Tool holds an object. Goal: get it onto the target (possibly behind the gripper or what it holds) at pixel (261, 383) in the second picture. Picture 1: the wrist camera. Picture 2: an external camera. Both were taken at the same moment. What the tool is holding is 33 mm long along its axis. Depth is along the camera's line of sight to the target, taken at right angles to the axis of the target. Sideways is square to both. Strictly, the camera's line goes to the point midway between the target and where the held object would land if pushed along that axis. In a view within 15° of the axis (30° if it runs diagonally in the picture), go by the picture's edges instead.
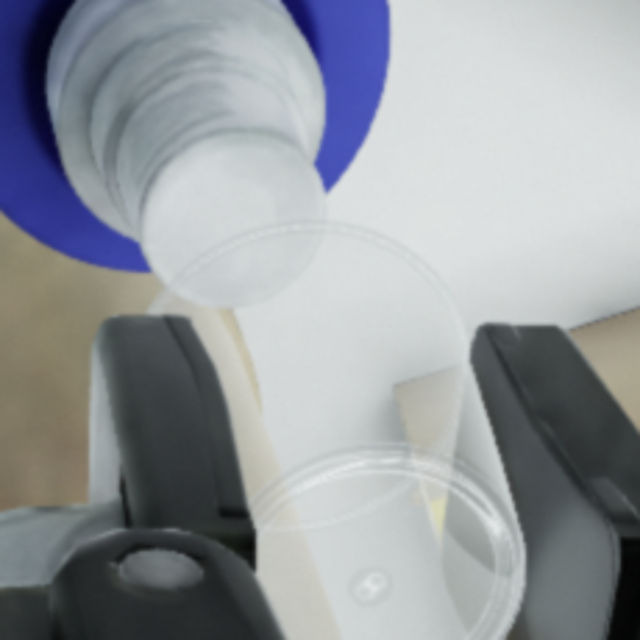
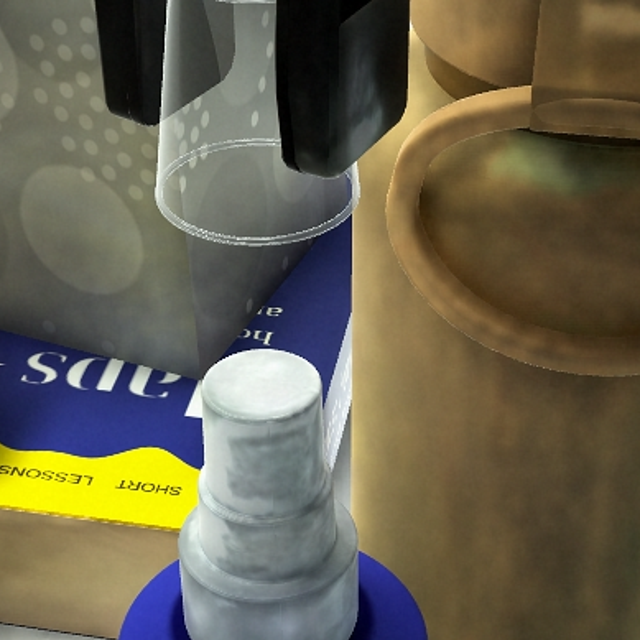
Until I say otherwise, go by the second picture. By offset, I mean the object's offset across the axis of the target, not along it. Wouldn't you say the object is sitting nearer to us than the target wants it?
No

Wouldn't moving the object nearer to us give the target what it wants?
Yes

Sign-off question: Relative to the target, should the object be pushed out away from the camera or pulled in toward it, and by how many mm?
In toward the camera, 2.4 mm
